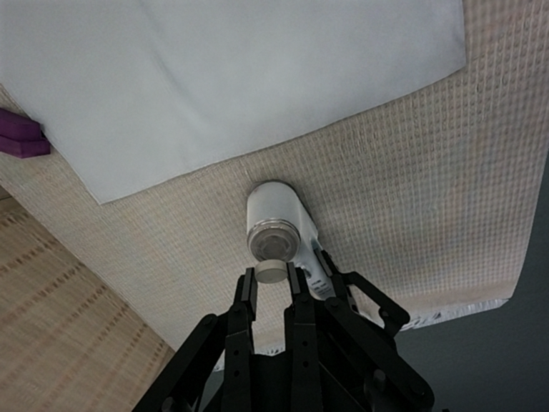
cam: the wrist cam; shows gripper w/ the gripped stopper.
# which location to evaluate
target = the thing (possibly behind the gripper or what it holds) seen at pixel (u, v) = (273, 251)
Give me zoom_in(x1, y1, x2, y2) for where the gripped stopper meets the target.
zoom_in(220, 210, 320, 310)
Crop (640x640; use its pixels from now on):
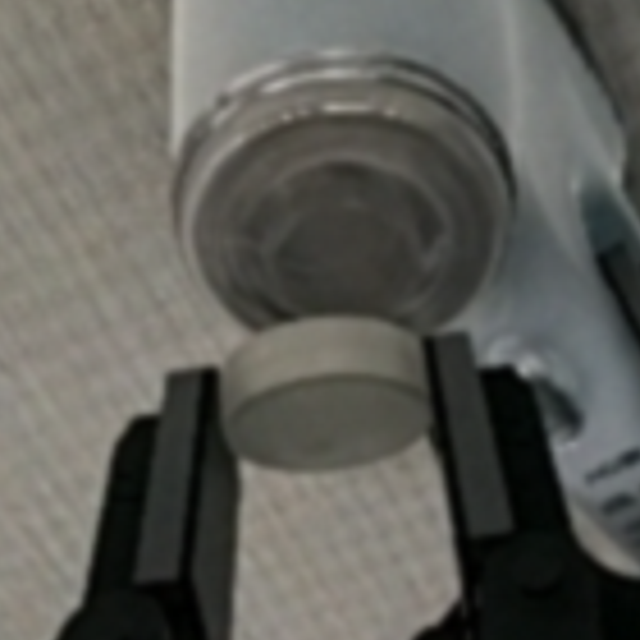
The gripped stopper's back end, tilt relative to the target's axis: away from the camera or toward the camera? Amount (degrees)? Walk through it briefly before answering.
If it were straight, the gripped stopper would be seen about 43° from end-on
It's seen about 63° from end-on
Its back end leans 63 - 43 = 20° away from the camera, so its leading end points toward the camera
Final answer: Away, 20°
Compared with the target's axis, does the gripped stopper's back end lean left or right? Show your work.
Leading end at (324, 371)
10 mm back along its center line: (330, 439)
If it were straight, that would be at (323, 425)
The difference has a component of 7.3 px right
At about 7.27 px/mm, that's 7.3 / 7.27 = 1.0 mm
Its back end leans asin(1.0 / 10) = 6° that way, so its leading end points left
Final answer: Right
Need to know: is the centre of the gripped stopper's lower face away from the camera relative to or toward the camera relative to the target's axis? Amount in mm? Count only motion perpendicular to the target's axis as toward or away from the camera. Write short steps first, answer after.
Leading end at (324, 371), target at (343, 267)
Gap along the axis ≈ 12.6 mm
Pushed straight on, it lands at (325, 312)
Its miss has a component of 45.1 px away from the camera
Scale that way ≈ 5.25 px/mm
Offset = 45.1 / 5.25 = 8.6 mm
Final answer: Away, 8.6 mm
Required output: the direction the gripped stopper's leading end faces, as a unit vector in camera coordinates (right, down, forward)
[-0.10, -0.69, 0.72]
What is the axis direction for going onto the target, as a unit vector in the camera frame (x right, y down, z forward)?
[0.00, -0.42, 0.91]
